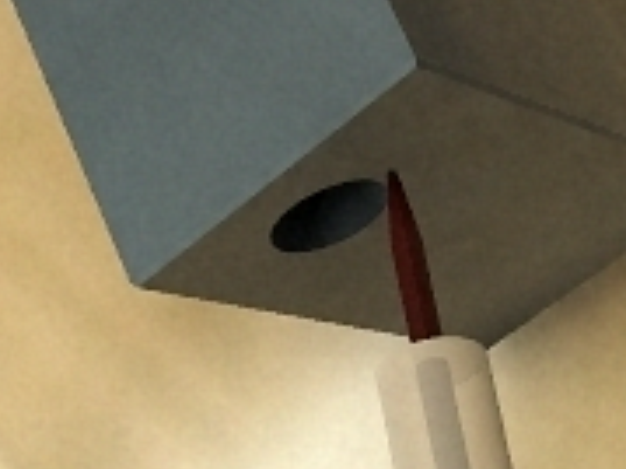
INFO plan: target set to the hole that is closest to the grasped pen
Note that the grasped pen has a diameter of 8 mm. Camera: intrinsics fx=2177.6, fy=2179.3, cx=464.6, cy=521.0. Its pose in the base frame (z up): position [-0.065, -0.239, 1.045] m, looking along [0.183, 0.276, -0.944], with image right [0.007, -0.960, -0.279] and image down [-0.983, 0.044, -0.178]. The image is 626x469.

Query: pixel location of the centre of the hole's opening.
(330,216)
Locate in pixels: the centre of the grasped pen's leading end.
(391,172)
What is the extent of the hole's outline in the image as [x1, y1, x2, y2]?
[270, 179, 389, 252]
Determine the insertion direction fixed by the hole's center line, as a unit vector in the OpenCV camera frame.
[-0.40, -0.87, 0.28]
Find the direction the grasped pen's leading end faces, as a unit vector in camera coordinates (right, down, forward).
[-0.19, -0.90, 0.39]
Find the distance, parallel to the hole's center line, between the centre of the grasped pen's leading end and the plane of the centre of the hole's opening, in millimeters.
1.3 mm
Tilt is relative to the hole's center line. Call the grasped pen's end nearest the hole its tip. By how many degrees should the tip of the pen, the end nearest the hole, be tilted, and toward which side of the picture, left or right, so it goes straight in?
12° to the left
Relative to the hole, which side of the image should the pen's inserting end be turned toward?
Left
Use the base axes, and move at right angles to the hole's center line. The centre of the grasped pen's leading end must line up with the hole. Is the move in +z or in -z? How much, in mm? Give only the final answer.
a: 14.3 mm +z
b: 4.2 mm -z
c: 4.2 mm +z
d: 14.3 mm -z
b
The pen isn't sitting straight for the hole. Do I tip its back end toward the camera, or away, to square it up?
Away
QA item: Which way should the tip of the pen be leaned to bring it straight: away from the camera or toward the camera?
The tip should be leaned 7° toward the camera.
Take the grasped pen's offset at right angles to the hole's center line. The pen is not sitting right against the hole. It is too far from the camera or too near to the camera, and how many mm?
Too near to the camera, by 5.1 mm.
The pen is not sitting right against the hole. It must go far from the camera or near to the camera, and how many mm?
Far from the camera, by 5.1 mm.
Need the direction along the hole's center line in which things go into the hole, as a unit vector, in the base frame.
[0.91, 0.42, 0.00]
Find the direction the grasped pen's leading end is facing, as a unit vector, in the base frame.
[0.96, 0.25, -0.15]
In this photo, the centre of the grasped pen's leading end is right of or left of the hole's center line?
right
